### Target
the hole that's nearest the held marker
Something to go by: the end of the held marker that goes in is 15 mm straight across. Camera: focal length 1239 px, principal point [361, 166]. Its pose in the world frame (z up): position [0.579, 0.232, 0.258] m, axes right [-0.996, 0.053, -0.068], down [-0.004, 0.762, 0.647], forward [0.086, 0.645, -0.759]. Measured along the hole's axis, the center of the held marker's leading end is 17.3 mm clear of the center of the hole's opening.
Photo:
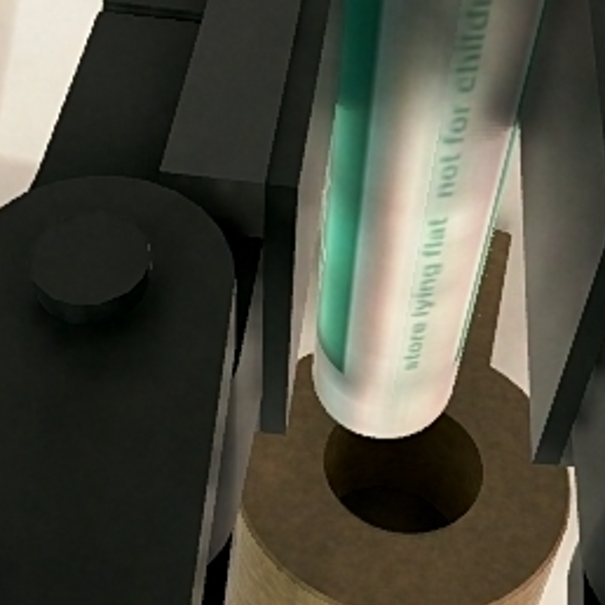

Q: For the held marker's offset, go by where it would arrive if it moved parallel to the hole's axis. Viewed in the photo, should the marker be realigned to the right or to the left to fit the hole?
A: Right

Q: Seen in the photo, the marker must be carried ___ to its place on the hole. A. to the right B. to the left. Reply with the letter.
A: A

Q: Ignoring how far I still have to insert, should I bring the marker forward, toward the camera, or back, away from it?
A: I should bring it back.

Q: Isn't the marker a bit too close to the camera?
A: Yes

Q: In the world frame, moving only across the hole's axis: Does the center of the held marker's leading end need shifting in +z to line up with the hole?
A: no

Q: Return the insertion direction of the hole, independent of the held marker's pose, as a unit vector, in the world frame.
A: [0.15, 0.99, 0.00]

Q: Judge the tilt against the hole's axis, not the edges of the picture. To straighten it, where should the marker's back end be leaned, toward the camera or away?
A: It should be leaned away from the camera.

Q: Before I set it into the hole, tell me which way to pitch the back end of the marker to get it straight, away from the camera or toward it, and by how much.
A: Away from the camera by 10°

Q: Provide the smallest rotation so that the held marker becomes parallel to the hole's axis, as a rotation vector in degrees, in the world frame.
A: [10, -2, -1]
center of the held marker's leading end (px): [382, 379]
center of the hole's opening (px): [403, 463]
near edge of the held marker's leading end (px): [369, 441]
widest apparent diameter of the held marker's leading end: 140 px
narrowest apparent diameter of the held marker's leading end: 123 px
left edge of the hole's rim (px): [324, 447]
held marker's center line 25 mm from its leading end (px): [403, 243]
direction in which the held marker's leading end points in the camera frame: [-0.07, 0.63, 0.77]
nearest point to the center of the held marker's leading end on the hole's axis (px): [422, 368]
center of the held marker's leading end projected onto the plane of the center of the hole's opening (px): [366, 474]
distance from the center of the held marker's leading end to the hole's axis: 4.8 mm
